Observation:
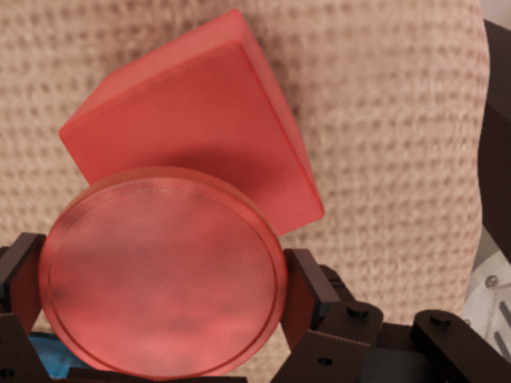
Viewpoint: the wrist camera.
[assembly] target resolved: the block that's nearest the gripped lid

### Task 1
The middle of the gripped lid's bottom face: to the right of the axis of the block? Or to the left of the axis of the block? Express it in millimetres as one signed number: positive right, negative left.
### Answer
-2.3
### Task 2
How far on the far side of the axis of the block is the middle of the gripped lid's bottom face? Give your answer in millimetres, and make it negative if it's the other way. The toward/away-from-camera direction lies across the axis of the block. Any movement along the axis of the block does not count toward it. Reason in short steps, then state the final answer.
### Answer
Leading end at [162, 280], block at [191, 176]
Gap along the axis ≈ 39.1 mm
Pushed straight on, it lands at [177, 211]
Its miss has a component of 37.2 px to the far side
Scale that way ≈ 2.48 px/mm
Offset = 37.2 / 2.48 = 15.0 mm
Answer: 15.0
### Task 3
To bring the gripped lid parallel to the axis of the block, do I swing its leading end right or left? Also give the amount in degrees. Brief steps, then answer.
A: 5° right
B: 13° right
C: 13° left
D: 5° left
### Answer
Leading end at [162, 280]
10 mm back along its center line: [161, 298]
If it were straight, that would be at [157, 302]
The difference has a component of 3.0 px right
At about 3.64 px/mm, that's 3.0 / 3.64 = 0.8 mm
Its tail end leans asin(0.8 / 10) = 5° that way, so its leading end points left
Answer: A
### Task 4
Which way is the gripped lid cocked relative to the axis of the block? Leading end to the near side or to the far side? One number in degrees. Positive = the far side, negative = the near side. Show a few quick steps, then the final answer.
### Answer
If it were straight, the gripped lid would be seen about 40° from end-on
It's seen about 31° from end-on
Its tail end leans 40 - 31 = 9° to the near side, so its leading end points to the far side
Answer: 9
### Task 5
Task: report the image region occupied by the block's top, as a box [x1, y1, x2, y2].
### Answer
[51, 35, 327, 285]
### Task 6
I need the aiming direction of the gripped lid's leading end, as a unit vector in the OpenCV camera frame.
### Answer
[-0.01, -0.24, 0.97]
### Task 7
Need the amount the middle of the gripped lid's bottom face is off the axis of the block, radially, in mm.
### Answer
15.2
